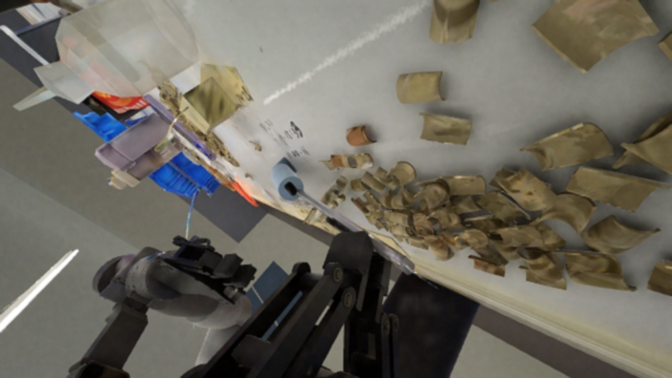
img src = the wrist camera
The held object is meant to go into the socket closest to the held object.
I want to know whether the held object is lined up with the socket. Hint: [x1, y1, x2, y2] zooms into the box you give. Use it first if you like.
[240, 150, 350, 260]
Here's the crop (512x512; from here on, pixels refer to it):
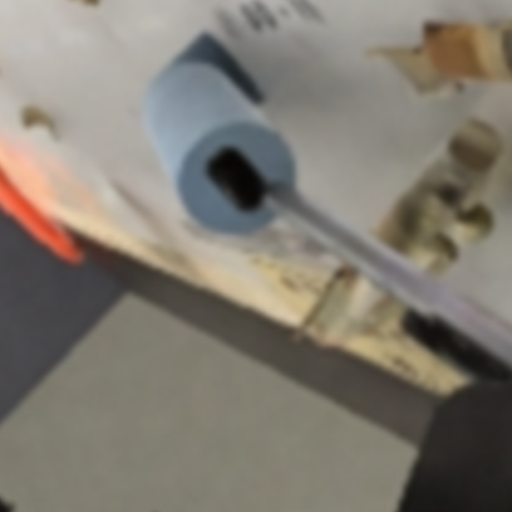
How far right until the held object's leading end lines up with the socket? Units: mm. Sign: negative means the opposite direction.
-7.6
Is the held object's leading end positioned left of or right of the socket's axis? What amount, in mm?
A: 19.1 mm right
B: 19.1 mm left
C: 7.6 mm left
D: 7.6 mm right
D
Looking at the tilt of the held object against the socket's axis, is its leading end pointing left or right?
Left
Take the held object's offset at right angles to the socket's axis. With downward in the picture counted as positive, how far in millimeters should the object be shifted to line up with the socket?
-4.4 mm
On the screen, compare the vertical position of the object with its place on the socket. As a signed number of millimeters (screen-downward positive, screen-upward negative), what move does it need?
-4.4 mm
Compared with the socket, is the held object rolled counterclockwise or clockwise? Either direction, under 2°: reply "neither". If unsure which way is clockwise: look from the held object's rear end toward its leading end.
Counterclockwise
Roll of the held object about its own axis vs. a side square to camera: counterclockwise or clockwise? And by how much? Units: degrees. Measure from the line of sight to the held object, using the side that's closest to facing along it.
Clockwise, 5°
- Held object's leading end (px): [288, 203]
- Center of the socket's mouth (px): [238, 180]
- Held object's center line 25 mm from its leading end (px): [351, 246]
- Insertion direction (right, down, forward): [-0.37, -0.30, 0.88]
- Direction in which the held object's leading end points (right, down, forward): [-0.51, -0.24, 0.83]
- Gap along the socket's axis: 2.7 mm
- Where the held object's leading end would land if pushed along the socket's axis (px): [284, 198]
